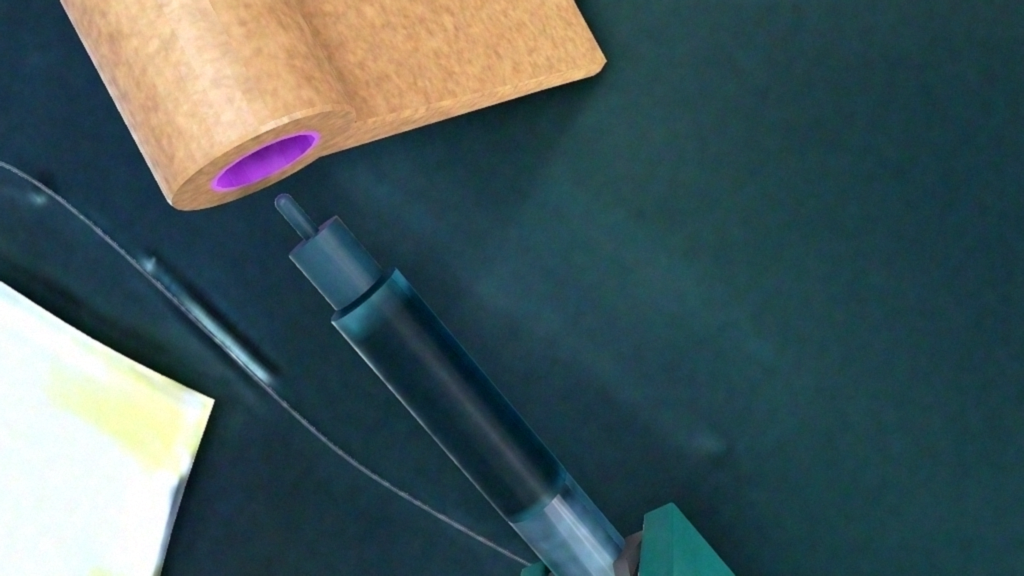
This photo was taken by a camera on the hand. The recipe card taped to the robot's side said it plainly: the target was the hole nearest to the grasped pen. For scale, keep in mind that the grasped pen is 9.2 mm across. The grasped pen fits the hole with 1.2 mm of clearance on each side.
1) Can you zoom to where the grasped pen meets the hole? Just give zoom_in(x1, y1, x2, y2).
zoom_in(40, 0, 540, 500)
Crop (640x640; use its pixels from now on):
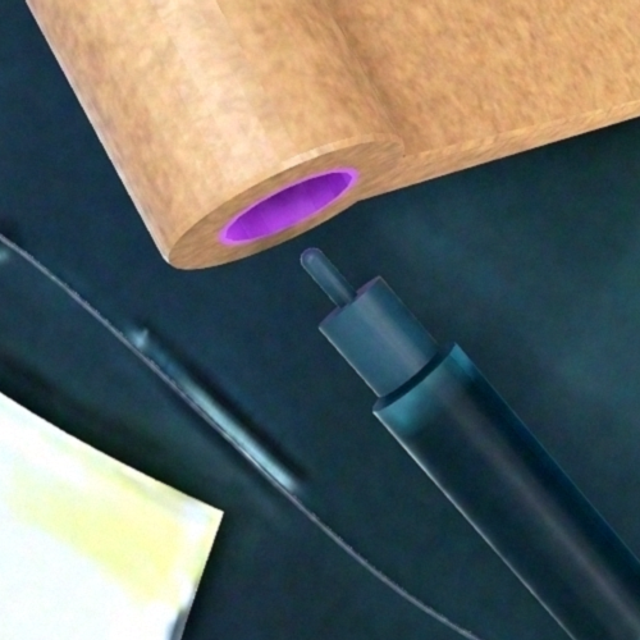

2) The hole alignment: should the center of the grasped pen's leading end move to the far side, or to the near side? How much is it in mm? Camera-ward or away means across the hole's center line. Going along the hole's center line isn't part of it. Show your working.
Leading end at [304, 250], hole at [289, 207]
Gap along the axis ≈ 4.3 mm
Pushed straight in, it lands at [280, 205]
Its miss has a component of 5.9 px to the near side
Scale that way ≈ 3.0 px/mm
Offset = 5.9 / 3.0 = 2.0 mm
=> 2.0 mm to the far side

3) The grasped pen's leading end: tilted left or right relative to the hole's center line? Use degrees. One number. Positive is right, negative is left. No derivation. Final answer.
-13

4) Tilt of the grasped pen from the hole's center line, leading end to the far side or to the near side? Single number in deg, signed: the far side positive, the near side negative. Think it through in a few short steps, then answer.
If it were straight, the grasped pen would be seen about 78° from end-on
It's seen about 92° from end-on
Its rear end leans 92 - 78 = 14° to the far side, so its leading end points to the near side
=> -14
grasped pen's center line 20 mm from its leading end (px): [458, 428]
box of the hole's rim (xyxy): [225, 172, 352, 240]
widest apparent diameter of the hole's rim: 140 px
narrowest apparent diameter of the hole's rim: 34 px
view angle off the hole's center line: 76 degrees
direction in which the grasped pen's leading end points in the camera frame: [-0.61, -0.75, -0.26]
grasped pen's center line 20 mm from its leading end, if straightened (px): [419, 462]
